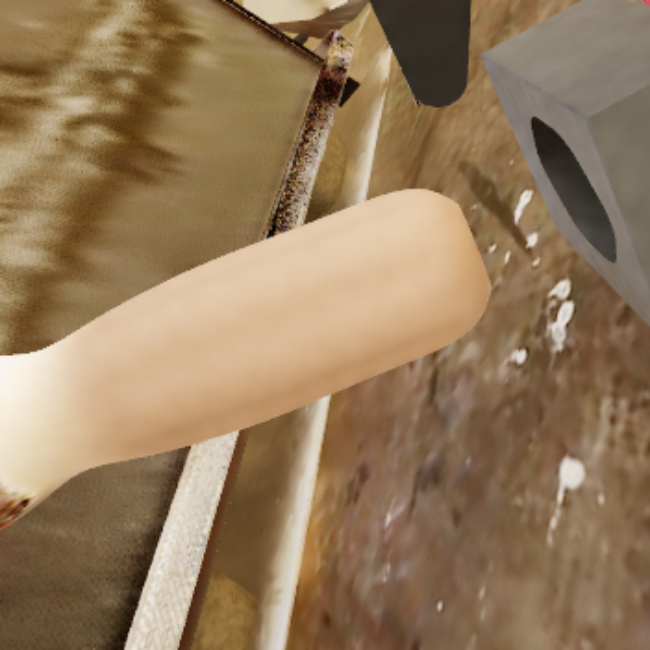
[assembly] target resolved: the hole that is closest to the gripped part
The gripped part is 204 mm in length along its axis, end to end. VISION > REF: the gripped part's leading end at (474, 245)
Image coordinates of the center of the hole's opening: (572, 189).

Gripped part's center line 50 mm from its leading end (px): (232, 344)
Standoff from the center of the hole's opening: 22.6 mm
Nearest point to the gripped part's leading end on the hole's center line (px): (473, 244)
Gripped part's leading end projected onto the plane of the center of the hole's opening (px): (572, 190)
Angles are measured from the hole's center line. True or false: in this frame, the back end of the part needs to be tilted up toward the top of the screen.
False
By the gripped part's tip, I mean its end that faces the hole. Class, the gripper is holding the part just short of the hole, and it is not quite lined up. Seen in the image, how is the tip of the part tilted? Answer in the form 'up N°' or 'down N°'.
down 7°
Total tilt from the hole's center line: 7°
